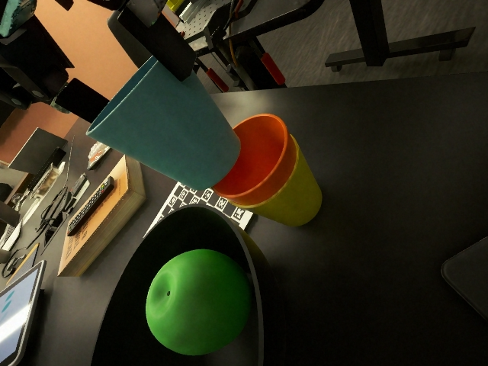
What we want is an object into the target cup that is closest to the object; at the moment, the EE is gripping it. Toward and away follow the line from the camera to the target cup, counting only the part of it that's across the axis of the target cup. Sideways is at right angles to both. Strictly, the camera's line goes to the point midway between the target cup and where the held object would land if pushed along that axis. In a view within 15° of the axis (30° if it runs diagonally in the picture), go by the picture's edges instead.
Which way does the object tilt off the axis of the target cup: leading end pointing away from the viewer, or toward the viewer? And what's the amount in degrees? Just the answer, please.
toward, 4 degrees

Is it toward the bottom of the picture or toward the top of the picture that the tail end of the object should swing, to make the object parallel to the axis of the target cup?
down

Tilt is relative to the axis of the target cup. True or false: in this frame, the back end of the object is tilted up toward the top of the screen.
True

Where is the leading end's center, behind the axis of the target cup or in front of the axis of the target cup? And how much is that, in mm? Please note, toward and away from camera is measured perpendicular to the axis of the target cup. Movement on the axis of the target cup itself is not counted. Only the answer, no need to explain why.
behind, 16.8 mm

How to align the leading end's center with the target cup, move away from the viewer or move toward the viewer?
toward

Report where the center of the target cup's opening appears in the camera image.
[243, 153]

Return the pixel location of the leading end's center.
[214, 162]

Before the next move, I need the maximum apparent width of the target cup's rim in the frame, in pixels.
92 px

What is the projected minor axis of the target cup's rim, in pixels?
56 px

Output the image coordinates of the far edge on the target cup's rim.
[223, 139]

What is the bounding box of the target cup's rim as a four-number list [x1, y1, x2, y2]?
[210, 115, 283, 194]

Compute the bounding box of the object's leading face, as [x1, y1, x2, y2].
[189, 135, 241, 191]

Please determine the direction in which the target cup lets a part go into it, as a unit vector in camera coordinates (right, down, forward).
[0.59, 0.44, 0.67]

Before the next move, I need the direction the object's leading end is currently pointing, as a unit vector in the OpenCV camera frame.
[0.58, 0.53, 0.62]

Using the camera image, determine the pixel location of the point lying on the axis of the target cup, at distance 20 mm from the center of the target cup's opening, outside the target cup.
[227, 138]

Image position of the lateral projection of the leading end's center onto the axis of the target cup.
[239, 149]

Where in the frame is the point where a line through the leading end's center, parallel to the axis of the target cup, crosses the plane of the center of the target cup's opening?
[218, 165]
